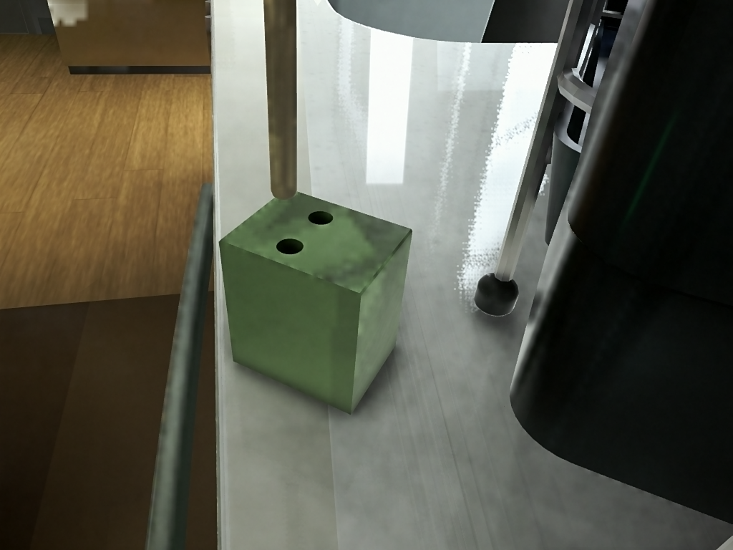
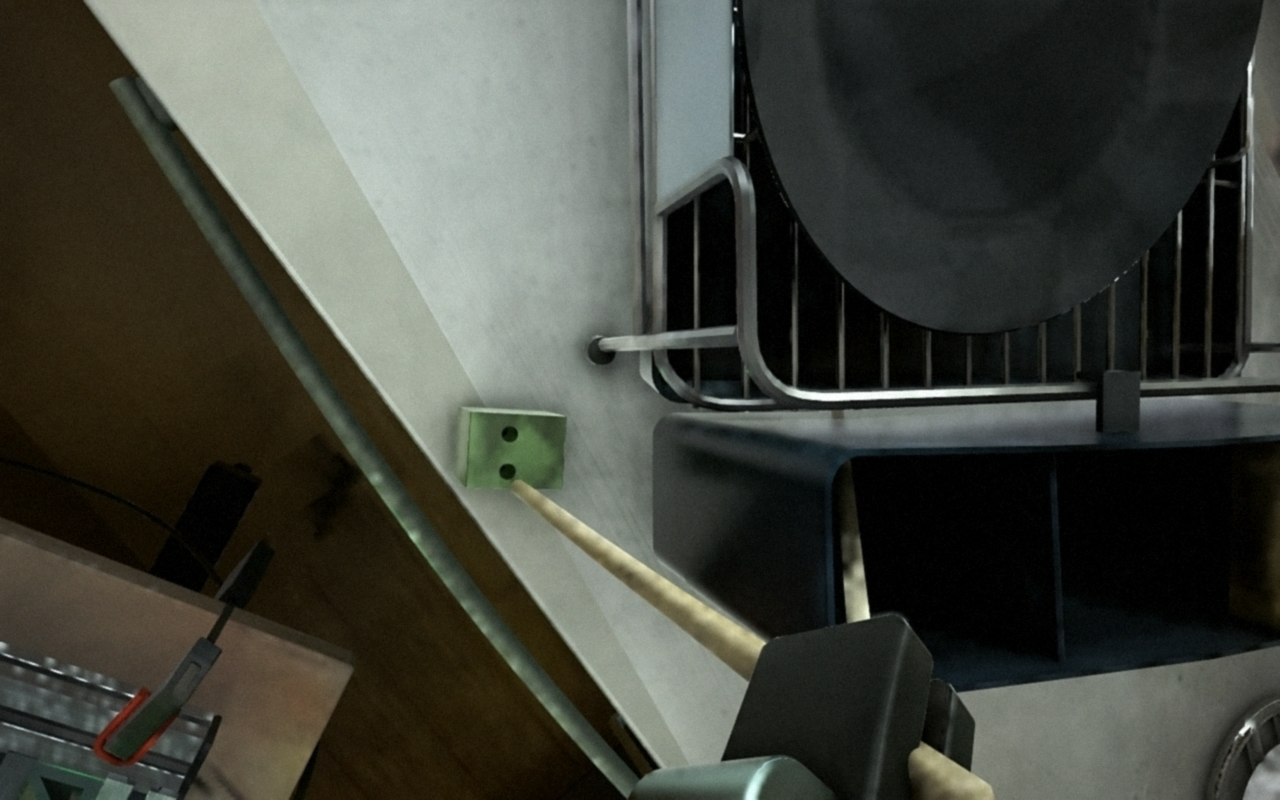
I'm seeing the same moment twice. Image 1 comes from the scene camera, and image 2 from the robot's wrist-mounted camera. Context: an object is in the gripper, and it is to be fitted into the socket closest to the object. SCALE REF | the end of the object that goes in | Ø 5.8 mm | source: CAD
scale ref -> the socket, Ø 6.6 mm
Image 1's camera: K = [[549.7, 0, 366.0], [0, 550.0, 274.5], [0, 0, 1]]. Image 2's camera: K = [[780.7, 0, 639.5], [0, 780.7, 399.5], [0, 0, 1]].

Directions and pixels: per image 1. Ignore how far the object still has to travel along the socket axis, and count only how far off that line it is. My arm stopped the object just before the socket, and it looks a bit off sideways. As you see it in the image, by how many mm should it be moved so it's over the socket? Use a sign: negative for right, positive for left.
-1.1 mm
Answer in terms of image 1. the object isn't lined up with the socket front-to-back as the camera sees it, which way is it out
forward, toward the camera
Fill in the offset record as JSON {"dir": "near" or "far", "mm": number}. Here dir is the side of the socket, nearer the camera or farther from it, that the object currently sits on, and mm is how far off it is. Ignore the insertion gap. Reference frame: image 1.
{"dir": "near", "mm": 3.8}
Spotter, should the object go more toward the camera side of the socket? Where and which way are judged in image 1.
No
